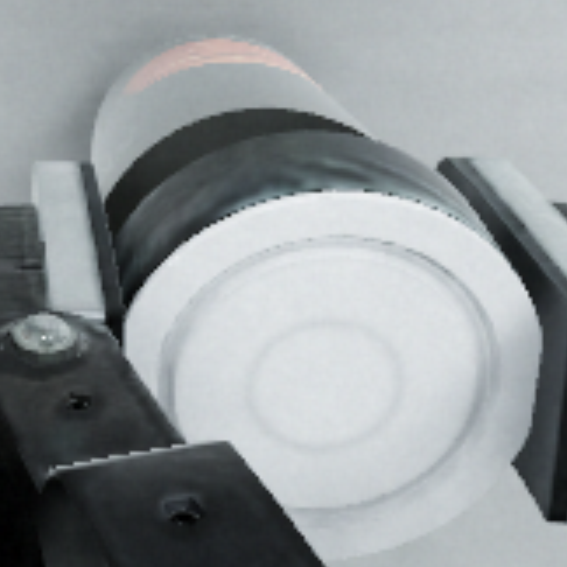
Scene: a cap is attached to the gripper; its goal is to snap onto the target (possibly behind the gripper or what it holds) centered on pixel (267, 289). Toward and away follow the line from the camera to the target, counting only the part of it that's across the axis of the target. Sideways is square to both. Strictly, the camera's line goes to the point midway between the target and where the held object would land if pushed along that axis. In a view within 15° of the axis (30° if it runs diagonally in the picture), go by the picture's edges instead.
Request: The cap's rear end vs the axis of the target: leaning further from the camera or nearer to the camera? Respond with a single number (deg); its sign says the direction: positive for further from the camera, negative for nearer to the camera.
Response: 18

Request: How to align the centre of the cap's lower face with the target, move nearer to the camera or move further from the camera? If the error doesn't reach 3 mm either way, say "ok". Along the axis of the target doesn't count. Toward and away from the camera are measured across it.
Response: ok

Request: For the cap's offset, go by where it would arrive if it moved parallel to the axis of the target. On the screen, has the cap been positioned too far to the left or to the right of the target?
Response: It has been positioned too far to the right.

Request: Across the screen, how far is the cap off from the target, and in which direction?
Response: 1.7 mm to the right
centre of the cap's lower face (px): (294, 310)
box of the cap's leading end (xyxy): [95, 130, 496, 474]
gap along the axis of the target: 12.1 mm
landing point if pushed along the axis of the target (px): (280, 279)
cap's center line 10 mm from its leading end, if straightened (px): (307, 341)
